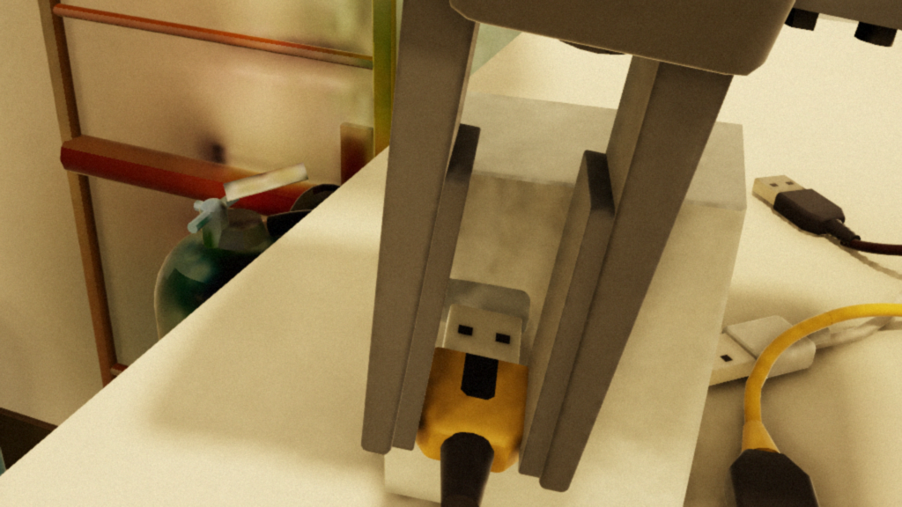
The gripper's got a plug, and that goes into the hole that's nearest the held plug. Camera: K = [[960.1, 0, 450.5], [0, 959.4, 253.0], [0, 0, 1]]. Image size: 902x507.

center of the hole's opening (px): [477, 305]
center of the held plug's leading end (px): [484, 320]
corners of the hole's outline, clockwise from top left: [427, 274], [531, 291], [527, 336], [426, 319]
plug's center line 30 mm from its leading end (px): [466, 456]
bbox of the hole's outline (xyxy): [426, 274, 531, 336]
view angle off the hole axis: 34°
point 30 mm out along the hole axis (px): [431, 415]
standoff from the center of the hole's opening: 3 mm
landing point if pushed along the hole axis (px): [488, 310]
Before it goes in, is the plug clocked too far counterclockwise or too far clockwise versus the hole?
clockwise
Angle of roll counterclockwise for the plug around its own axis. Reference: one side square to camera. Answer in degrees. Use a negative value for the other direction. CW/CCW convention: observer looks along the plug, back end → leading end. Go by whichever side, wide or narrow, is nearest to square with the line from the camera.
-6
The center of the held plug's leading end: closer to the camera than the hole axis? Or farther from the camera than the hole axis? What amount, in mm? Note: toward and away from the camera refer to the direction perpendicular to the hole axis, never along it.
0 mm
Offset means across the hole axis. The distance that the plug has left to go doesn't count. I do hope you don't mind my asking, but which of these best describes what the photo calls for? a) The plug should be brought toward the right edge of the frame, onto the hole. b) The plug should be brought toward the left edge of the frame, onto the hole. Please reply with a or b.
b
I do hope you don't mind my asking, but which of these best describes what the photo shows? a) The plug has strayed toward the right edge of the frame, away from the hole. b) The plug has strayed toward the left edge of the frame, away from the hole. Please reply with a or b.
a
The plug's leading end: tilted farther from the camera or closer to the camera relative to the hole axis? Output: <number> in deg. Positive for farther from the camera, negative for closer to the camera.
-4
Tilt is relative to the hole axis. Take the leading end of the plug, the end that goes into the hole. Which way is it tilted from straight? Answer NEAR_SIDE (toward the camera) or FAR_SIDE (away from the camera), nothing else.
NEAR_SIDE
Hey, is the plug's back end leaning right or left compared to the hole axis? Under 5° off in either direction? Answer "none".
right
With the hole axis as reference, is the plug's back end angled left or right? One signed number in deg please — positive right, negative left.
9
